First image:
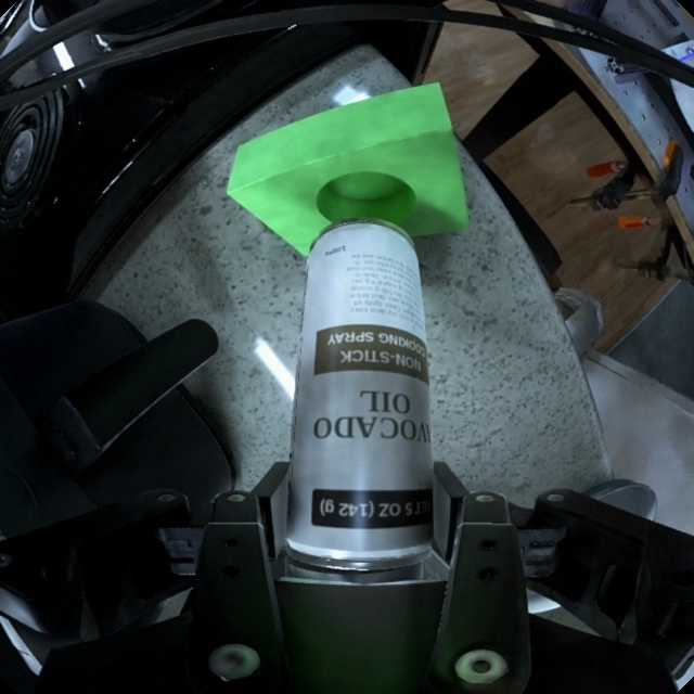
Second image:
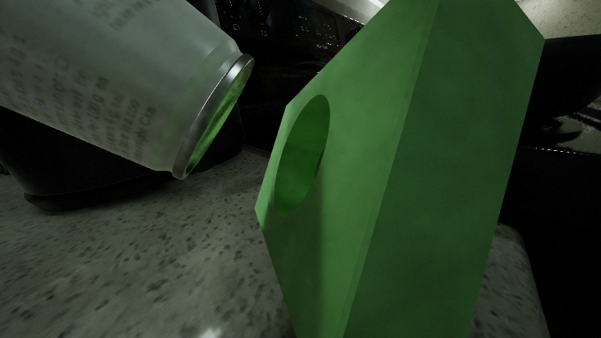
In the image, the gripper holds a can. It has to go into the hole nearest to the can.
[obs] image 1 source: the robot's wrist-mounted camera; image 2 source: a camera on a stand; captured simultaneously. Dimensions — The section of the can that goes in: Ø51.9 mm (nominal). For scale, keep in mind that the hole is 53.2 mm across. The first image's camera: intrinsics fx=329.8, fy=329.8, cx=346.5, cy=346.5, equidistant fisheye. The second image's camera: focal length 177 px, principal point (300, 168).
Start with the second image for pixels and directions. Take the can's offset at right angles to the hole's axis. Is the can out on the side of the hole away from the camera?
Yes

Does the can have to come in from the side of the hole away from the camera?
Yes

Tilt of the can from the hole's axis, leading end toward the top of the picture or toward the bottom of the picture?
Down

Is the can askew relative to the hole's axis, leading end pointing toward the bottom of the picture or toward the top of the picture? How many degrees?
Down, 13°

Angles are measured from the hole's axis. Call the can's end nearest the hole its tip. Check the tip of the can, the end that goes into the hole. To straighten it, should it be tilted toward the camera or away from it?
Toward the camera
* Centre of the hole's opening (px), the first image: (366, 204)
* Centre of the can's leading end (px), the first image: (362, 255)
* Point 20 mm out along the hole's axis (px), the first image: (366, 235)
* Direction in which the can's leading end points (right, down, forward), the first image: [0.02, -0.91, 0.41]
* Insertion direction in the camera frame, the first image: [0.01, -0.98, 0.20]
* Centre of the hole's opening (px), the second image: (295, 154)
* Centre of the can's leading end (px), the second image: (220, 120)
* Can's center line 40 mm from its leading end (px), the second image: (88, 41)
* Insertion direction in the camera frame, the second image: [0.90, 0.28, 0.34]
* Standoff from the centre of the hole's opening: 32 mm
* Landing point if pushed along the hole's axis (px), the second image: (296, 148)
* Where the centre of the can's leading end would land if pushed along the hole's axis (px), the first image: (362, 201)
